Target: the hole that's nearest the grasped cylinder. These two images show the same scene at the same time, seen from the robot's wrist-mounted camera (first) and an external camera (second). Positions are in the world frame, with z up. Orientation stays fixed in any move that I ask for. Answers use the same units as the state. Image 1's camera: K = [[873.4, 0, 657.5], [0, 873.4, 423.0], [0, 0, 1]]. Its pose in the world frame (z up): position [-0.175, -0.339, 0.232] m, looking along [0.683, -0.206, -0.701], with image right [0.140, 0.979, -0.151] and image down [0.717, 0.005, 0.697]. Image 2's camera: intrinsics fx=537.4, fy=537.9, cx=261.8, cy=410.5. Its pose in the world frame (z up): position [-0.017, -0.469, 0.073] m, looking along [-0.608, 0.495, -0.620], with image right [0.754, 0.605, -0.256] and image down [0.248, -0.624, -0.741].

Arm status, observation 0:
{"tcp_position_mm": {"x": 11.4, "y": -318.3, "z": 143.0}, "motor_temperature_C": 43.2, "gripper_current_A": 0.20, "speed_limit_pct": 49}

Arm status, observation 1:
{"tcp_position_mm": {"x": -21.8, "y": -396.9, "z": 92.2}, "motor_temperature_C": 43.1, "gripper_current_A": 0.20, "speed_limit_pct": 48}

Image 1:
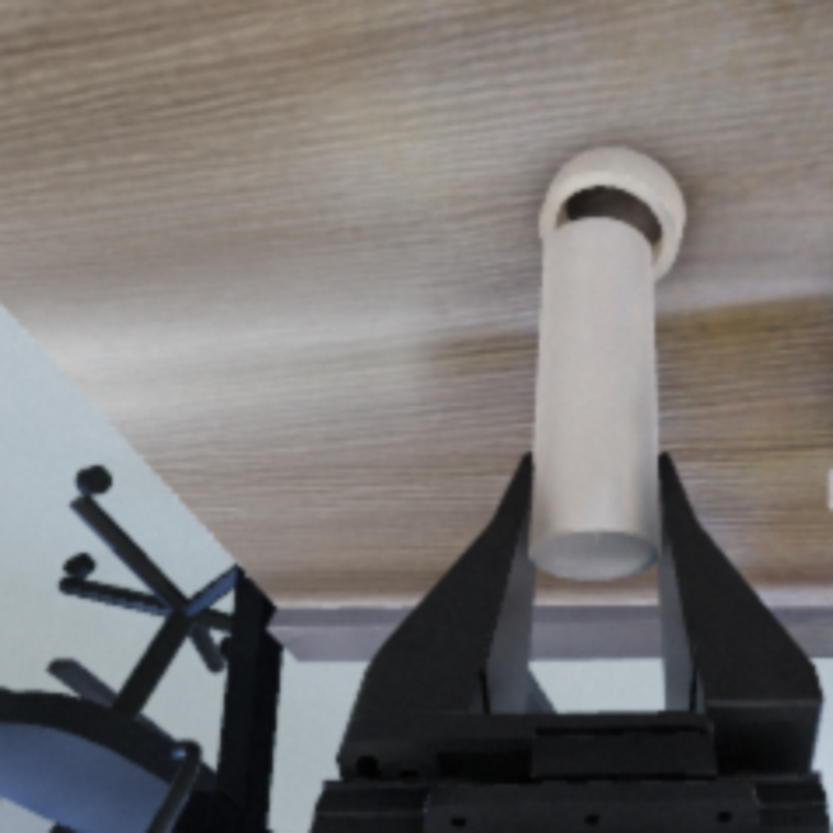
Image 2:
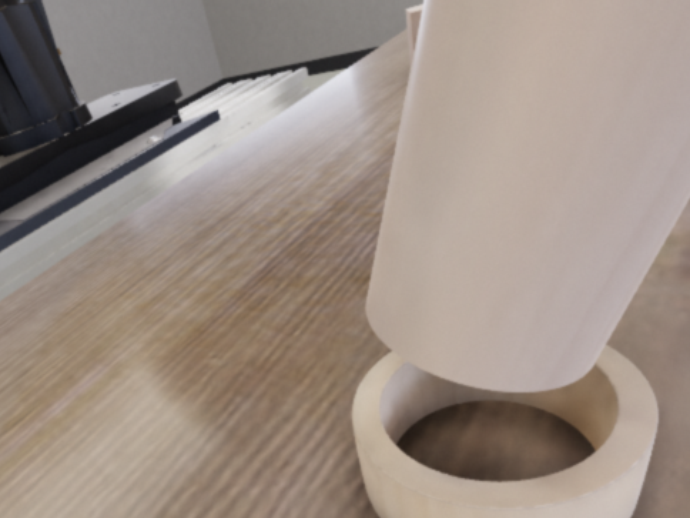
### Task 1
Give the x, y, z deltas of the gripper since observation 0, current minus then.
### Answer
{"x": -33.2, "y": -78.6, "z": -50.8}
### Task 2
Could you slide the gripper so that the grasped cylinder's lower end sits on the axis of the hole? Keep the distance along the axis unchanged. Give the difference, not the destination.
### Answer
{"x": 1.9, "y": 0.0, "z": 0.0}
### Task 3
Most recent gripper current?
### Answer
0.20 A
